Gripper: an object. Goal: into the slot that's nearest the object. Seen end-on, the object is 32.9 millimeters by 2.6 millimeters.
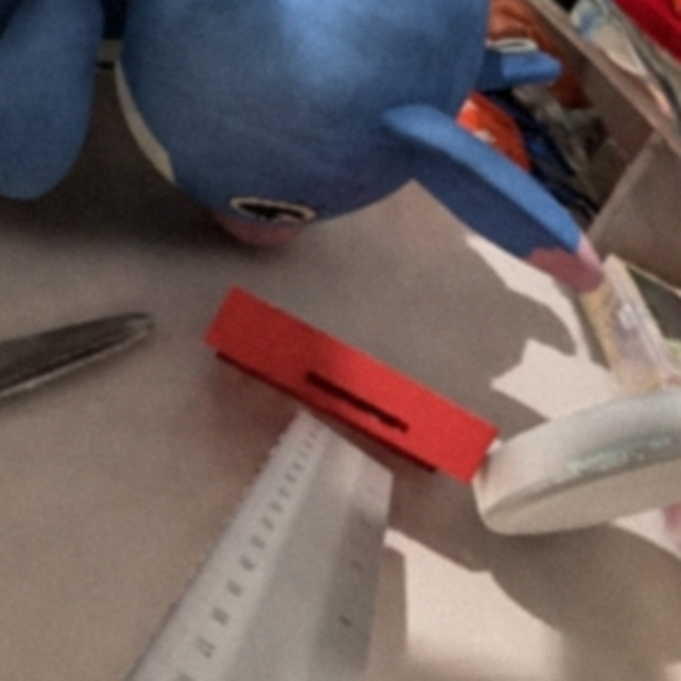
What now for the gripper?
Swing the object's tail end 7.3° right and 8.8° up in the image, pivoting on its leading end. Roll it 6.9° counterclockwise, as seen from its tail end. Move the object 3.4 mm right and 11.8 mm up in the image. Then guide it straight in.
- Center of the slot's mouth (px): x=356, y=402
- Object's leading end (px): x=344, y=444
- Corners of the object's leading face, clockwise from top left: x=300, y=407, x=393, y=474, x=388, y=480, x=295, y=414
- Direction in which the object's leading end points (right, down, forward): [0.21, -0.33, 0.92]
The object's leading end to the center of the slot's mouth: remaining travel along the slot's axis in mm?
Can't tell exactly from nearly end-on: roughly 0 to 6 mm. A look from the side would settle it.
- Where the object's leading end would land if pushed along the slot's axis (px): x=344, y=443
